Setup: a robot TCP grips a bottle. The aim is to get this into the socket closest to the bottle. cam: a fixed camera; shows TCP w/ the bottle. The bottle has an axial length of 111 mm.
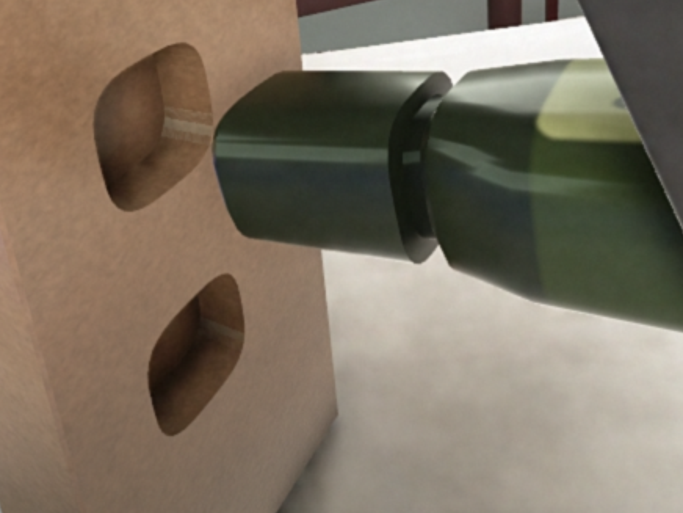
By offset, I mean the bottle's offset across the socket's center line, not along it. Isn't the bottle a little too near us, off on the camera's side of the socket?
No
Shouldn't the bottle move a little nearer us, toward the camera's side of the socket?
Yes
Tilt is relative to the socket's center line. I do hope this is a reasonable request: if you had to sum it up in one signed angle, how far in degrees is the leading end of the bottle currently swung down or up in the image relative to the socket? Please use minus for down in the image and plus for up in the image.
-5°
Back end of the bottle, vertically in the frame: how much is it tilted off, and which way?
5°, up
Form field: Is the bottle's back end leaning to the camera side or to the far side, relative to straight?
The back end leans 5° to the camera side.
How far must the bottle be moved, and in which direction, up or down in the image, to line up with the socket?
0.8 mm up
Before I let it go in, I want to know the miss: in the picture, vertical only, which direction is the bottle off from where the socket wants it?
Down
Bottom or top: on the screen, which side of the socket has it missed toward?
bottom
